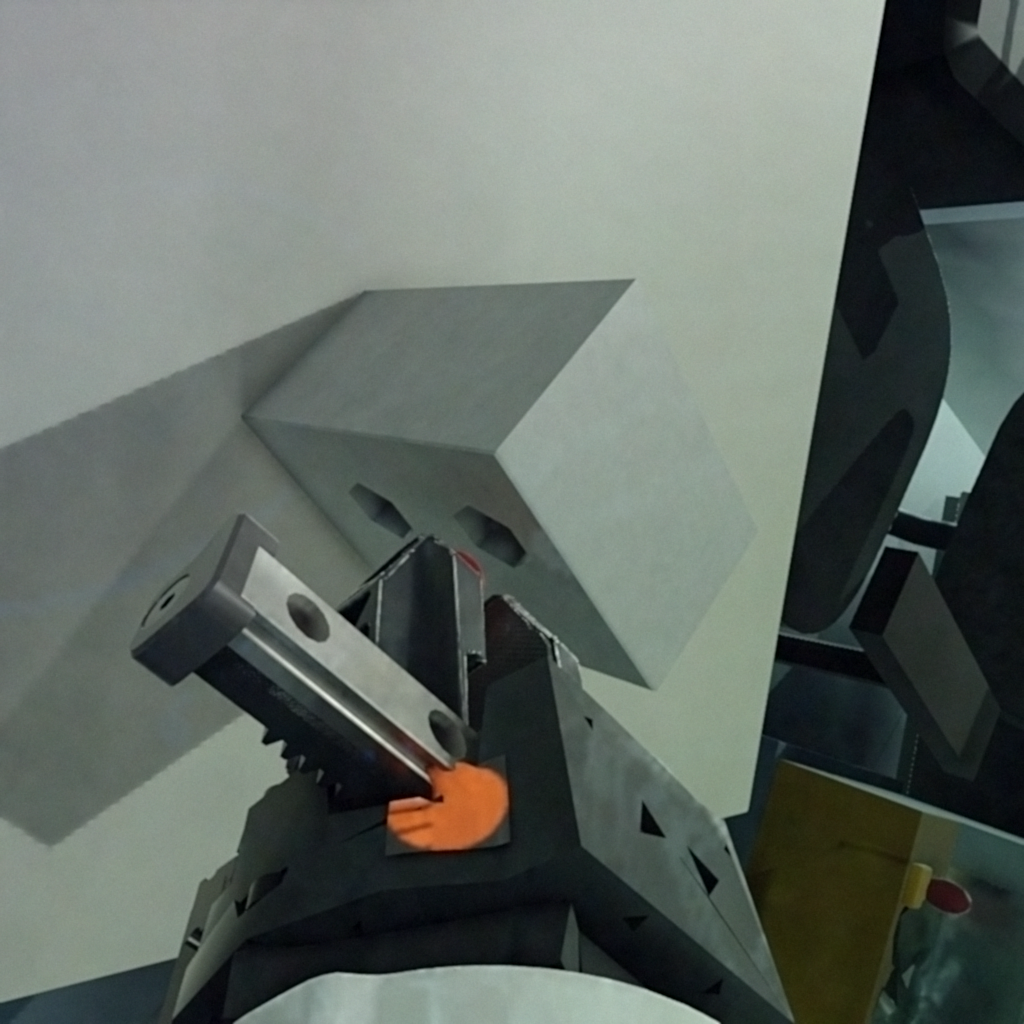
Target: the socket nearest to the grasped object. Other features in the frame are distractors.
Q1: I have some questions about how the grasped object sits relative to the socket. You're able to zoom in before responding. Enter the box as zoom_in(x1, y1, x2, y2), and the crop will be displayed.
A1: zoom_in(410, 470, 560, 620)
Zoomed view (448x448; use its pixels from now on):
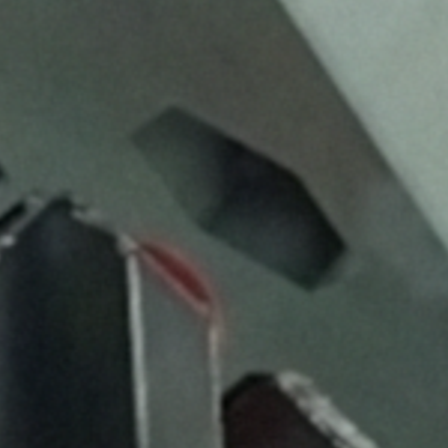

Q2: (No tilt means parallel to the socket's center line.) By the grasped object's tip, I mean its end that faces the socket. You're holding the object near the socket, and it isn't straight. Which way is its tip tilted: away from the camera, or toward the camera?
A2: toward

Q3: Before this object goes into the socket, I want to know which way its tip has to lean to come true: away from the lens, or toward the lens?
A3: Away from the lens

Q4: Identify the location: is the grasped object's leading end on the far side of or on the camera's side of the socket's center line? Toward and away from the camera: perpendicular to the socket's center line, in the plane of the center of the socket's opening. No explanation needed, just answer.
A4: camera's side

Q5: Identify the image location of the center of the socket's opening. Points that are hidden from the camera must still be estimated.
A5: (244, 201)

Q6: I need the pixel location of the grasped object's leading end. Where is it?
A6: (182, 261)

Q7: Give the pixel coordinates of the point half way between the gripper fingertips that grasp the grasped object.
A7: (140, 282)

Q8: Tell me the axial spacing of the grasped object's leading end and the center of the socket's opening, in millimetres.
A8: 7.5 mm

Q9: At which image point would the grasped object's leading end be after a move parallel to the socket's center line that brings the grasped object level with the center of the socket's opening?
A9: (248, 176)

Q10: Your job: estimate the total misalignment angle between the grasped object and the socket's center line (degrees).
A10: 9°
